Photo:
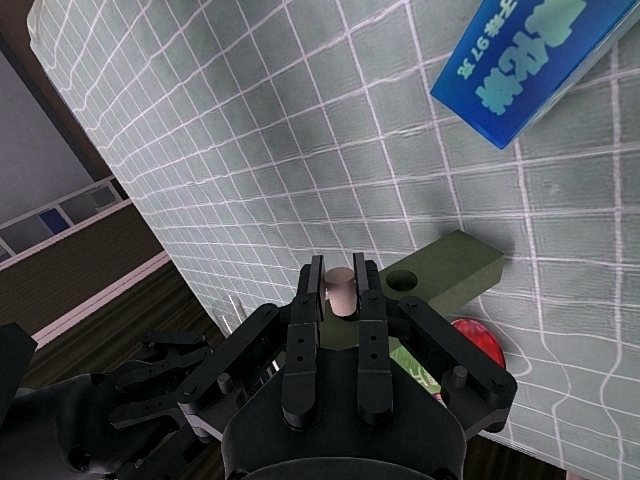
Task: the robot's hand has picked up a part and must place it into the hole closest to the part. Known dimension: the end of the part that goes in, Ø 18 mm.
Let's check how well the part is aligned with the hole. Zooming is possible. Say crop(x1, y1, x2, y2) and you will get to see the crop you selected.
crop(280, 250, 380, 350)
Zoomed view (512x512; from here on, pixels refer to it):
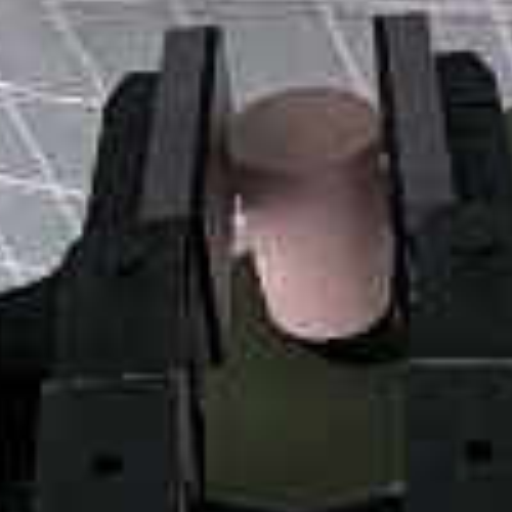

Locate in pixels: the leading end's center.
(329, 300)

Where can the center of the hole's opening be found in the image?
(366, 299)

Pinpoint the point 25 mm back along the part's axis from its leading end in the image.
(303, 138)

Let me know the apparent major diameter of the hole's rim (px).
170 px

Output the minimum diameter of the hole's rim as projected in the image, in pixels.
129 px

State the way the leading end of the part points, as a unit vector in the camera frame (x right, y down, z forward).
[0.16, 0.89, 0.44]

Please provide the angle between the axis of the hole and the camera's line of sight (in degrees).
41.8°

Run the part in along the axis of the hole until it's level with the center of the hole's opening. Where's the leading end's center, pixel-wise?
(333, 322)

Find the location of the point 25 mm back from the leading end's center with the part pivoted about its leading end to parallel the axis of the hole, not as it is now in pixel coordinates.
(306, 160)

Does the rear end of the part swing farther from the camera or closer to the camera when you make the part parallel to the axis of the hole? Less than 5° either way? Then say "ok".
closer

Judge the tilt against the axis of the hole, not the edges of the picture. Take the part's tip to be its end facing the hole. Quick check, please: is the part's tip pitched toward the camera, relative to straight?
Yes

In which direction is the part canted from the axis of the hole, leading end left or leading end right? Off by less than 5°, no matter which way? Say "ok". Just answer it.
ok
